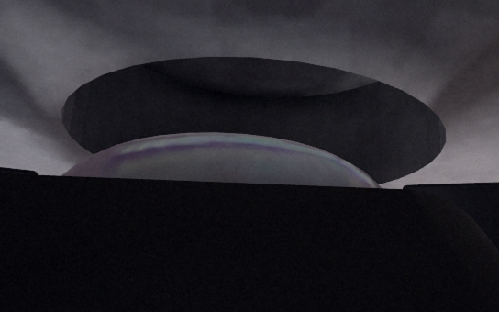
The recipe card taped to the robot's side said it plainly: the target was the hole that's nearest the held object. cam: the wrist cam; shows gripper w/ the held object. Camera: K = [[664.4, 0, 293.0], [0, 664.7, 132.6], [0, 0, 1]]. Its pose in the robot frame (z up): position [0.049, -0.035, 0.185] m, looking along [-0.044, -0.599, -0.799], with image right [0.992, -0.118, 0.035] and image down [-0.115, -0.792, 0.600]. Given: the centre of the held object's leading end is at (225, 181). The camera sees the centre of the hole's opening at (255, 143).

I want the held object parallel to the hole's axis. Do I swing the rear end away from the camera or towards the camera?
away
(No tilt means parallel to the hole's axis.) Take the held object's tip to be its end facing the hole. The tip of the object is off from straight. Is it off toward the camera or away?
away
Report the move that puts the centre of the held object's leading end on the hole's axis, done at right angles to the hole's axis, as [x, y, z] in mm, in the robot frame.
[6.0, 2.9, 2.7]
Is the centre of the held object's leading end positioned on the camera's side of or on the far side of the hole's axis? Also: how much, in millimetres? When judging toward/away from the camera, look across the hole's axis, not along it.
far side, 5 mm
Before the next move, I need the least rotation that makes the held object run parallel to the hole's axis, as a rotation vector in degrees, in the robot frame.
[1, -2, -1]
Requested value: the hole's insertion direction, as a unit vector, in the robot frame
[0.13, 0.52, -0.85]
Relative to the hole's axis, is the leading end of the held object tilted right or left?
left
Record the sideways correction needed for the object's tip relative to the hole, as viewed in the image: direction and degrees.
Right, 2°
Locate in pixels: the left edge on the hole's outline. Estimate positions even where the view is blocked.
(65, 130)
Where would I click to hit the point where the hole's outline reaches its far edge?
(249, 193)
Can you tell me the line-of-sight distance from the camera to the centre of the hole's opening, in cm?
12.6 cm
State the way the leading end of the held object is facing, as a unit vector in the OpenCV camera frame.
[0.00, -0.92, 0.38]
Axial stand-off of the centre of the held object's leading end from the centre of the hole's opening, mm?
6 mm
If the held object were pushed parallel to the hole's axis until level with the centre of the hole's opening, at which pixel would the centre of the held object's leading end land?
(227, 150)
